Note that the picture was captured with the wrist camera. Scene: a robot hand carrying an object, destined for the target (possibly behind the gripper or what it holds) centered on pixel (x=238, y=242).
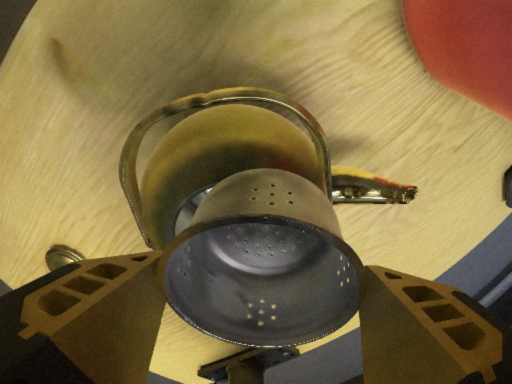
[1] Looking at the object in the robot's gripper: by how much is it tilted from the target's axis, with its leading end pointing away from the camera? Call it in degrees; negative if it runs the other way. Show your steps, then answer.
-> Leading end at (266, 228)
30 mm back along its center line: (263, 275)
If it were straight, that would be at (275, 275)
The difference has a component of 0.6 px closer to the camera
At about 1.7 px/mm, that's 0.6 / 1.7 = 0.4 mm
Its back end leans asin(0.4 / 30) = 1° that way, so its leading end points farther from the camera
So: 1
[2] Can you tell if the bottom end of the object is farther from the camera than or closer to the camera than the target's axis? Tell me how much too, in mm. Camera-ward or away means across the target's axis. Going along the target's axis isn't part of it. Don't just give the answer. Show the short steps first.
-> Leading end at (266, 228), target at (238, 242)
Gap along the axis ≈ 14.1 mm
Pushed straight in, it lands at (263, 211)
Its miss has a component of 28.2 px closer to the camera
Scale that way ≈ 1.47 px/mm
Offset = 28.2 / 1.47 = 19.2 mm
So: Closer, 19.2 mm
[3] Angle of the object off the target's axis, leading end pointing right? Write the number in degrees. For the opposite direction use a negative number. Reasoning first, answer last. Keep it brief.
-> Leading end at (266, 228)
30 mm back along its center line: (263, 275)
If it were straight, that would be at (275, 275)
The difference has a component of 12.4 px left
At about 2.63 px/mm, that's 12.4 / 2.63 = 4.7 mm
Its back end leans asin(4.7 / 30) = 9° that way, so its leading end points right
So: 9
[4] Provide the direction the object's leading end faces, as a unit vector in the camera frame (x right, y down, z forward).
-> [0.08, -0.49, 0.87]
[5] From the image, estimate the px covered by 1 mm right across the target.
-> 1.8
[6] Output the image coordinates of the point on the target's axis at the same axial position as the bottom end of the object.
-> (239, 259)
